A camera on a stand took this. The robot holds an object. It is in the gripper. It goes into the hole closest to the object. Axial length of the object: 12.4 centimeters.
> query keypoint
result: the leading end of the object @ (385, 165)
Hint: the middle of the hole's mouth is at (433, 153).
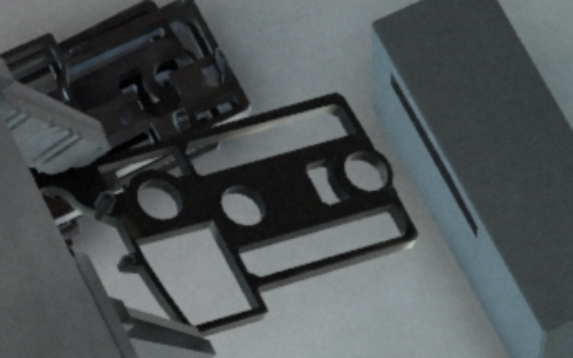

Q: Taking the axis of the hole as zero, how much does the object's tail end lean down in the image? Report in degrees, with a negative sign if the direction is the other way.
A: -7
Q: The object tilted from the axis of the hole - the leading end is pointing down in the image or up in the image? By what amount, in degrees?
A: 7 degrees down
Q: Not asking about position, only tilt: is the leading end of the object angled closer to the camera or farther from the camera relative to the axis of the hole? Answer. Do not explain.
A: Farther
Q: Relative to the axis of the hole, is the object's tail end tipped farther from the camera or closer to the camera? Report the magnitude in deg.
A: 21 degrees closer
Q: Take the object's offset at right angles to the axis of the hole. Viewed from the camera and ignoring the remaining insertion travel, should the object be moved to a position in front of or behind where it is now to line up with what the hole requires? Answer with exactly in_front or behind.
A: behind
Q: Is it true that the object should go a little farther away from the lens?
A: Yes
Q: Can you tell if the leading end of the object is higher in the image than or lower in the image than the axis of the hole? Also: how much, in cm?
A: 0.2 cm higher
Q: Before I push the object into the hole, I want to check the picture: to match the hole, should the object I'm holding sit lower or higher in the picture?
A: lower
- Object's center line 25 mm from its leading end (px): (288, 193)
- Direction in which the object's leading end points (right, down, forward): [0.83, -0.25, 0.50]
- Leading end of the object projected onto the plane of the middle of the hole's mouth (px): (445, 137)
